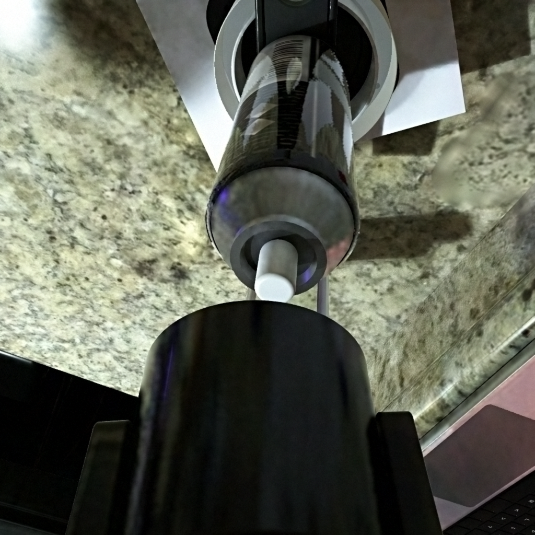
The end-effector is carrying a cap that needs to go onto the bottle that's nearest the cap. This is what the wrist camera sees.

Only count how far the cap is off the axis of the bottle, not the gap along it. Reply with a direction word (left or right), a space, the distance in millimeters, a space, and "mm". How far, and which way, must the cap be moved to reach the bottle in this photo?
right 1.9 mm
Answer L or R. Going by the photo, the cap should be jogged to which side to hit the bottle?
R
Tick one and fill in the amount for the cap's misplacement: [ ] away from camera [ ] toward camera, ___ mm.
Toward camera, 3.3 mm
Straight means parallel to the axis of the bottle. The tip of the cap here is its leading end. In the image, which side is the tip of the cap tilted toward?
Left
